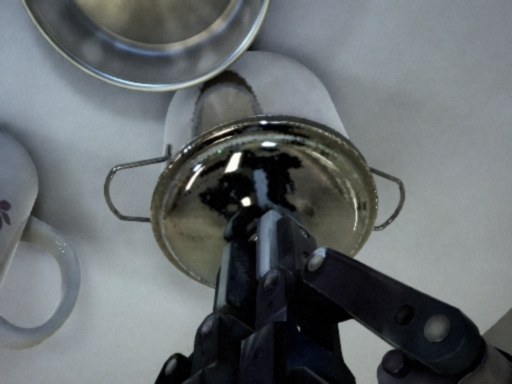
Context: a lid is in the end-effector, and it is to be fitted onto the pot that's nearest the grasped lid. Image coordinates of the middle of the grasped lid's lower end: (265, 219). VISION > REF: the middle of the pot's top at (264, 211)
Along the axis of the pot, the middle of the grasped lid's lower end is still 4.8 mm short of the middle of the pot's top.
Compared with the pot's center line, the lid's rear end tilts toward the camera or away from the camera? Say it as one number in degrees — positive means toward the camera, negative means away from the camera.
1
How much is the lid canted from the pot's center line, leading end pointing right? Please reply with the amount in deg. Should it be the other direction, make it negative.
2
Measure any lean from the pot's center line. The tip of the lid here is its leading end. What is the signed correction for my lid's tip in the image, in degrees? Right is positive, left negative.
-2°
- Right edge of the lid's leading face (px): (377, 203)
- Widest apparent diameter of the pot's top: 222 px
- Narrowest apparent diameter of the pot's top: 167 px
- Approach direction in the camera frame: [-0.10, -0.63, 0.77]
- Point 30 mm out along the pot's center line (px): (273, 263)
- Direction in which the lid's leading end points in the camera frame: [-0.06, -0.61, 0.79]
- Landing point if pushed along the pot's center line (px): (263, 212)
